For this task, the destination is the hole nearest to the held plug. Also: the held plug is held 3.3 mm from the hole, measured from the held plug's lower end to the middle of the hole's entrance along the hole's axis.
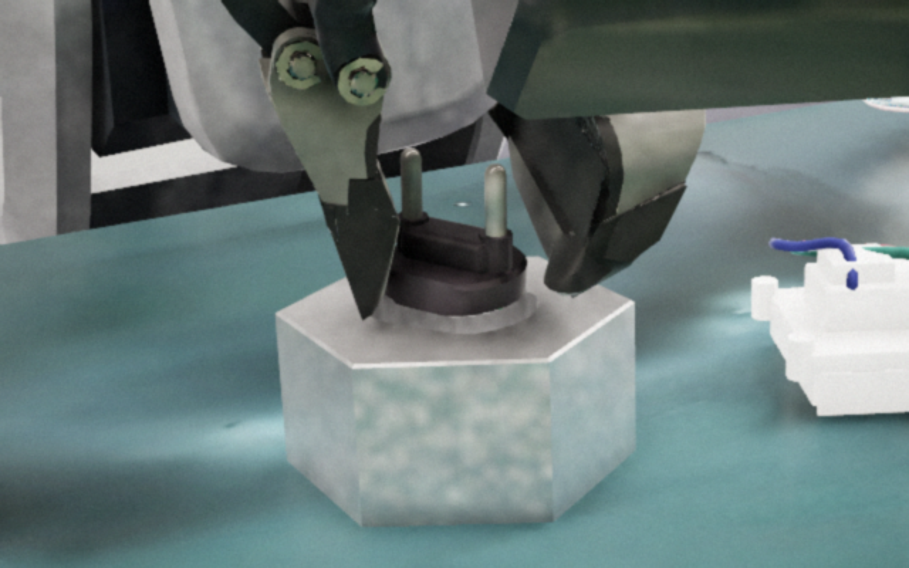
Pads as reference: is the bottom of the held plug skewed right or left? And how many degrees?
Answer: Left, 0.2°

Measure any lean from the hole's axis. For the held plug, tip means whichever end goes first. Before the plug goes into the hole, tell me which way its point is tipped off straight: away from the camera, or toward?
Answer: Away

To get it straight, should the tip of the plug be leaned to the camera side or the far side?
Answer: Lean it 5.1° to the camera side.

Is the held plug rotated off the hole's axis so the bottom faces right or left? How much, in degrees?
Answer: Left, 1.5°
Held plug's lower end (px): [454, 290]
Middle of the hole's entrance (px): [454, 305]
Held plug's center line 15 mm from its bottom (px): [453, 219]
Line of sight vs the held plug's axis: 66.2°
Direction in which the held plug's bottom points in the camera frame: [0.01, 0.92, 0.40]
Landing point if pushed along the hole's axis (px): [455, 305]
